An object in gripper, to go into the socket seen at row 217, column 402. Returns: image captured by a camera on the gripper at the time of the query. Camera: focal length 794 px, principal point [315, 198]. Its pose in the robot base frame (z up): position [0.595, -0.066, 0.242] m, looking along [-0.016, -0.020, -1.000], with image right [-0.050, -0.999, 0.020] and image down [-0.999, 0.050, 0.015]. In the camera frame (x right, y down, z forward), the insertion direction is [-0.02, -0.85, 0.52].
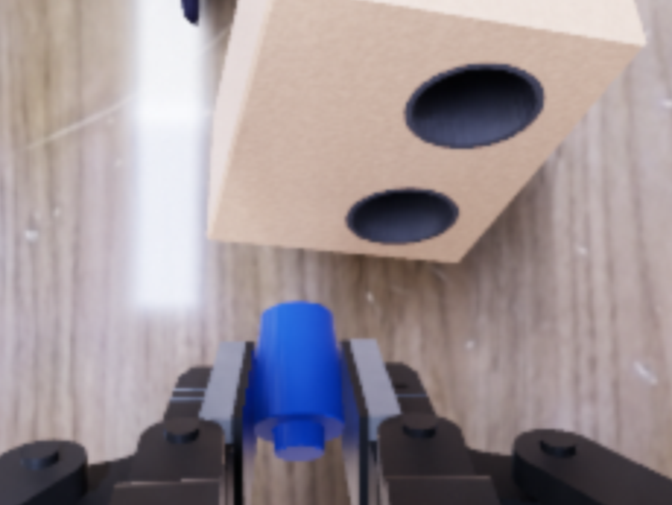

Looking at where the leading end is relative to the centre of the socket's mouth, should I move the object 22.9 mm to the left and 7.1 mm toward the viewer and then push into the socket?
Not yet. That move goes the wrong way. Swing the object's tail end 4° away from the viewer, pivoting on its leading end. Move the object 22.9 mm to the right and 7.1 mm toward the viewer. Then slide it straight in.

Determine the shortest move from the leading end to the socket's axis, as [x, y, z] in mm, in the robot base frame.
[3.8, -22.5, 7.3]

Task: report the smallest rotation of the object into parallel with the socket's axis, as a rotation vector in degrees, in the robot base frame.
[0, -4, 0]

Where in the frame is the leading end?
[297, 317]

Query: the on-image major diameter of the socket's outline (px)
101

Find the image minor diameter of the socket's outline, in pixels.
50

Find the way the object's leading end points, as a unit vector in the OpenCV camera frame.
[-0.03, -0.82, 0.58]

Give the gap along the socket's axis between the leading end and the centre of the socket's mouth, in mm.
18.7

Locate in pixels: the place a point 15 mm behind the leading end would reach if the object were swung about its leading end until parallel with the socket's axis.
[297, 388]

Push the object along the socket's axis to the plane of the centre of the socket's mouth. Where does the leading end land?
[296, 238]

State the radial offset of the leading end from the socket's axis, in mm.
24.0
